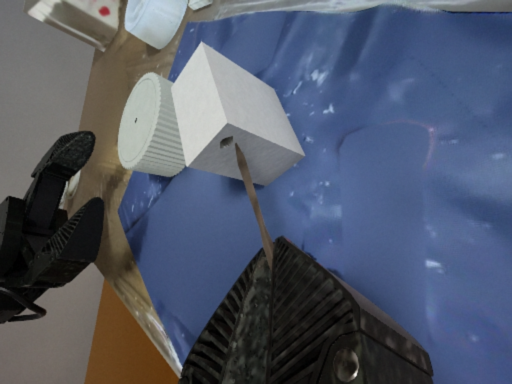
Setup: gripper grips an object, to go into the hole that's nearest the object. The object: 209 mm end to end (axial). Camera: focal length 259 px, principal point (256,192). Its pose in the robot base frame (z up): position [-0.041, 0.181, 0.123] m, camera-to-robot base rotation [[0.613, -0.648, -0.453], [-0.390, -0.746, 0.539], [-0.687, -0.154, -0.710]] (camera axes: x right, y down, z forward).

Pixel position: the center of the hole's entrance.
(226,142)

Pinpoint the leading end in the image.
(235,143)

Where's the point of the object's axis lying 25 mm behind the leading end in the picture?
(250,188)

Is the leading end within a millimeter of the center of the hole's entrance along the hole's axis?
yes

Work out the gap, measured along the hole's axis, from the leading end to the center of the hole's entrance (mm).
0.1

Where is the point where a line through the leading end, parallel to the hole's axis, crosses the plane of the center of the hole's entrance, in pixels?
(235,143)

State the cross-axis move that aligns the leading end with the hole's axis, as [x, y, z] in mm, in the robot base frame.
[-1.4, 0.2, 4.4]

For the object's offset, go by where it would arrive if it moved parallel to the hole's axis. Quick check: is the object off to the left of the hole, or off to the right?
It's off to the right.

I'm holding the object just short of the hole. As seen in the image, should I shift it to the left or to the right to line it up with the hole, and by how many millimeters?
To the left, 3.9 mm

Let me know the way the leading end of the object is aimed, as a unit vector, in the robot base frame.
[0.16, 0.99, -0.01]

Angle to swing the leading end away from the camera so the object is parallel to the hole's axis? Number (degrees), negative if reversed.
-1

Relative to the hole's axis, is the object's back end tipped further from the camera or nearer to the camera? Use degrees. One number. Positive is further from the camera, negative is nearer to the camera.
-1

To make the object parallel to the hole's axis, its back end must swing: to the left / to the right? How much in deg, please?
0°

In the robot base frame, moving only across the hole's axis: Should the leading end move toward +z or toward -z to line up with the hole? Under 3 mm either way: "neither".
+z

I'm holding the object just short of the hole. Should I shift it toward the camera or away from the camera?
I should shift it toward the camera.

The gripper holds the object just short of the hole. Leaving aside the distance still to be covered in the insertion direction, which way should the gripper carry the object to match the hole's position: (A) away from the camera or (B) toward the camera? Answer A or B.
B

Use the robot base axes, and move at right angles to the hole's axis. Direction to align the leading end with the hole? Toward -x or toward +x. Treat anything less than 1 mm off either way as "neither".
-x

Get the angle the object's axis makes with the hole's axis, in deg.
1

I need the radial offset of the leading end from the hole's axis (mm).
4.6
